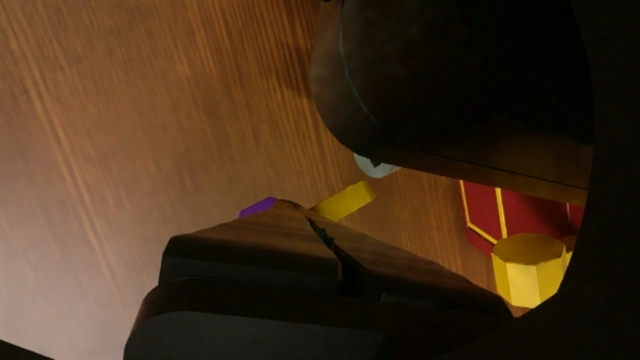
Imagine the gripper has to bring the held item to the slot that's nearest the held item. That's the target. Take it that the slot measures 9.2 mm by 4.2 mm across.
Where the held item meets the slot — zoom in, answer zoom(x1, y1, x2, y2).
zoom(280, 120, 440, 280)
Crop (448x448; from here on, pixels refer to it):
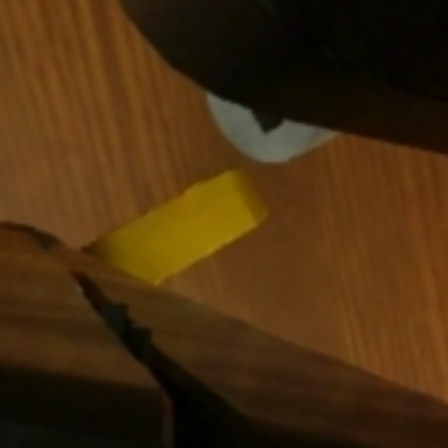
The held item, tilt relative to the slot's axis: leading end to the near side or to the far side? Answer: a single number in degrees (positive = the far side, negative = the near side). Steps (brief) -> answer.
Leading end at (254, 190)
20 mm back along its center line: (127, 261)
If it were straight, that would be at (140, 251)
The difference has a component of 18.2 px to the far side
At about 4.98 px/mm, that's 18.2 / 4.98 = 3.7 mm
Its tail end leans asin(3.7 / 20) = 11° that way, so its leading end points to the near side
Answer: -11
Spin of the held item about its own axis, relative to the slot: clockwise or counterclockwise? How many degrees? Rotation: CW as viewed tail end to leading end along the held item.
1° counterclockwise
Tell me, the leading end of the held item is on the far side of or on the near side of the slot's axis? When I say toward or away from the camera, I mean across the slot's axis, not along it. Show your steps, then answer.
Leading end at (254, 190), slot at (256, 96)
Gap along the axis ≈ 0.5 mm
Pushed straight in, it lands at (256, 189)
Its miss has a component of 41.5 px to the far side
Scale that way ≈ 5.57 px/mm
Offset = 41.5 / 5.57 = 7.5 mm
Answer: Far side
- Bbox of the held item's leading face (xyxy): [237, 164, 271, 216]
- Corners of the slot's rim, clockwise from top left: (227, 71), (247, 56), (285, 122), (264, 135)
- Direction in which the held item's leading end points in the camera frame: [0.80, -0.41, 0.44]
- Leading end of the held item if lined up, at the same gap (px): (253, 97)
